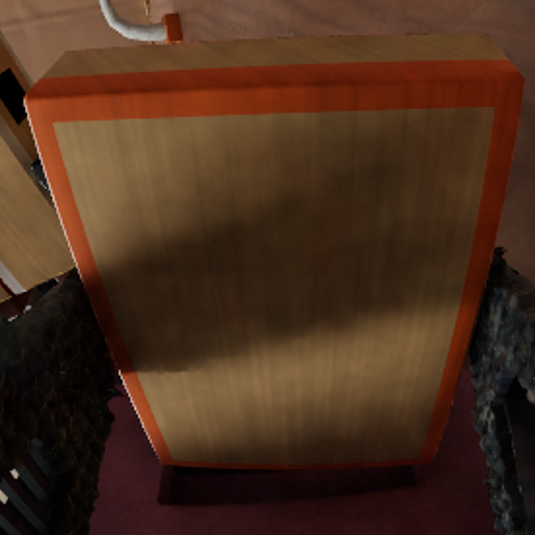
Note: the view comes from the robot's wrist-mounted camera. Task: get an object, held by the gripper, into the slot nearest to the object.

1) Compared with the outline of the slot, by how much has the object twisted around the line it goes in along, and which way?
Clockwise, 5°.
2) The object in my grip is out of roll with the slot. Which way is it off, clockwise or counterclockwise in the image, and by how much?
Clockwise, by 5°.
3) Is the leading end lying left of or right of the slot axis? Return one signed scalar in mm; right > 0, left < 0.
2.5
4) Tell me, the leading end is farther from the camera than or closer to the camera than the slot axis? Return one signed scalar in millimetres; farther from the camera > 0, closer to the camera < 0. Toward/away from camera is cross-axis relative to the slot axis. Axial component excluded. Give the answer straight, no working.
-0.3
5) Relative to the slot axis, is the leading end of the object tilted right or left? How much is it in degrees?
1° left
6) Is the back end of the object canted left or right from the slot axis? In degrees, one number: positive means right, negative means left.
1
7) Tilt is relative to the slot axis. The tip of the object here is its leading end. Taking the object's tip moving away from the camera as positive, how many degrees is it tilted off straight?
13°
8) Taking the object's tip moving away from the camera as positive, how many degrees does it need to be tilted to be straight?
-13°
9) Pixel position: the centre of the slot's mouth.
(289,473)
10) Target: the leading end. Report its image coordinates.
(296,442)
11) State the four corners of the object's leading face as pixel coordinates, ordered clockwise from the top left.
(169,412), (425,409), (434,464), (159,466)
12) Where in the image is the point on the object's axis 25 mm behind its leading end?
(292,385)
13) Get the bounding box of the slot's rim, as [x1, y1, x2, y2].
[156, 432, 426, 505]
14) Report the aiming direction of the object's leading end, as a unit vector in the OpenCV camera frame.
[0.06, 0.87, 0.49]
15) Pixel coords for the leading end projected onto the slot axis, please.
(285,443)
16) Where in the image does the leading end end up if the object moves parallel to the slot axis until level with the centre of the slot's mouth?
(299,473)
